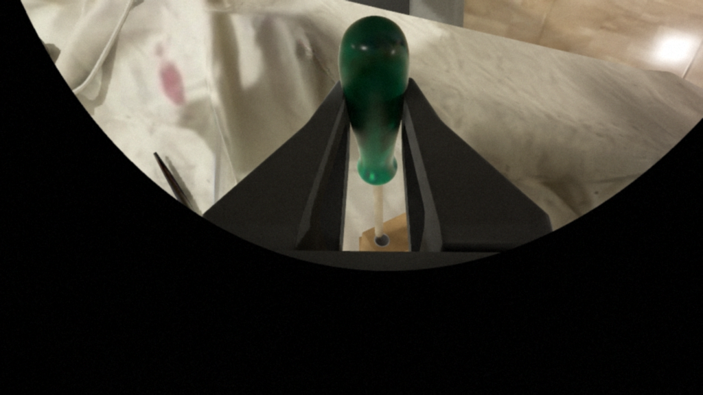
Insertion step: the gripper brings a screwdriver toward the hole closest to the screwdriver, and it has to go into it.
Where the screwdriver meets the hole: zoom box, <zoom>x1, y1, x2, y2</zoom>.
<zoom>330, 180, 430, 280</zoom>
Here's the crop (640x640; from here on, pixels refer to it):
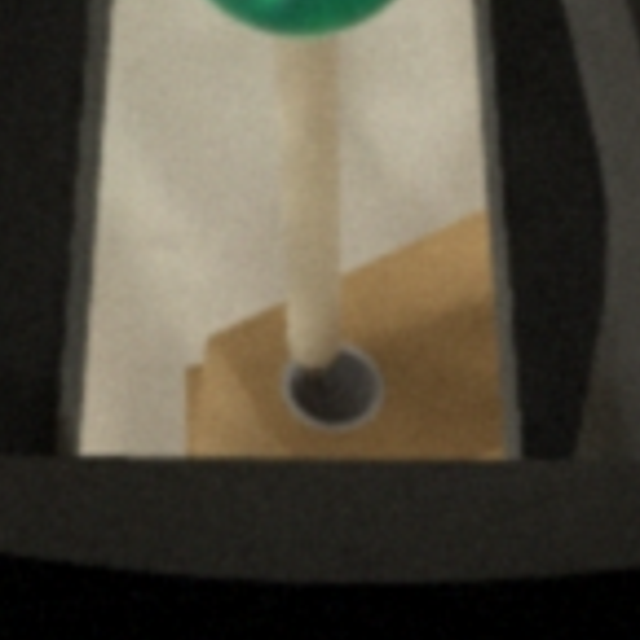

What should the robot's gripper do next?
Swing the screwdriver's back end 4.0 deg right and 10.7 deg away from the camera, pivoting on its leading end. Move the screwdriver 1.8 mm right. Then guide it straight in.

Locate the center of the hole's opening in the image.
(332,386)

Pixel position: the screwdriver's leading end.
(315,371)

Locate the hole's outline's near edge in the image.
(326,423)

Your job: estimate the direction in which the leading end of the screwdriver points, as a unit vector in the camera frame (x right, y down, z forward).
[0.07, 0.47, 0.88]

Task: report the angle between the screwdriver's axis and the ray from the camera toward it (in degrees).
21.8 deg

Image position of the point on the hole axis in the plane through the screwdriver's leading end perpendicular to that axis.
(334,374)

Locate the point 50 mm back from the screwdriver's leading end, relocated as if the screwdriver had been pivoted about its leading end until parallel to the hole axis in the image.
(373,40)

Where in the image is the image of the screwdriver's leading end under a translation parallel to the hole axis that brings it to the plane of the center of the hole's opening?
(313,383)

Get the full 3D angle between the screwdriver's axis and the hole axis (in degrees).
11.4 deg
